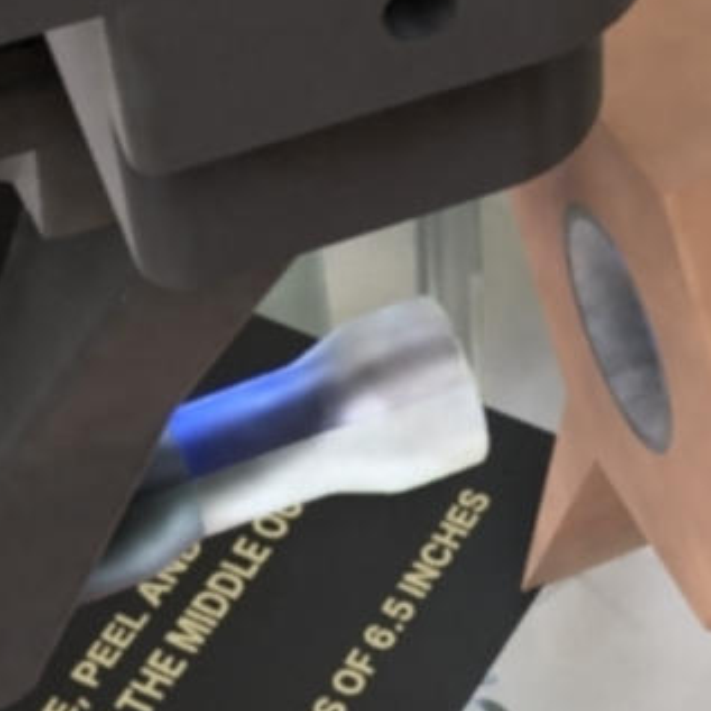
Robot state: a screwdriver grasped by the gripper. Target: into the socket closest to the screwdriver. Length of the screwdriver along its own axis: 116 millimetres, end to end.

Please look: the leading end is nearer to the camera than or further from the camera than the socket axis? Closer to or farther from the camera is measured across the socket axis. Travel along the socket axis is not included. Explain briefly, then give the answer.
Leading end at (457, 376), socket at (615, 327)
Gap along the axis ≈ 12.4 mm
Pushed straight in, it lands at (618, 316)
Its miss has a component of 6.1 px nearer to the camera
Scale that way ≈ 3.48 px/mm
Offset = 6.1 / 3.48 = 1.8 mm
So: Nearer

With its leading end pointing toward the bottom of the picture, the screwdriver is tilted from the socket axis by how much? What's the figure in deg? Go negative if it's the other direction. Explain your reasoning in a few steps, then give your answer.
Leading end at (457, 376)
10 mm back along its center line: (320, 425)
If it were straight, that would be at (321, 426)
The difference has a component of 0.5 px toward the top of the picture
At about 14.64 px/mm, that's 0.5 / 14.64 = 0.0 mm
Its tail end leans asin(0.0 / 10) = 0° that way
So: 0

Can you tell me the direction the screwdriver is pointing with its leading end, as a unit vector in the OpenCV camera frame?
[0.89, -0.29, 0.34]

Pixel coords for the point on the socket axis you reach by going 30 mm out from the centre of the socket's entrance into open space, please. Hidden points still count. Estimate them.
(214, 475)

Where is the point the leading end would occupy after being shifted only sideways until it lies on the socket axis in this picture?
(456, 386)
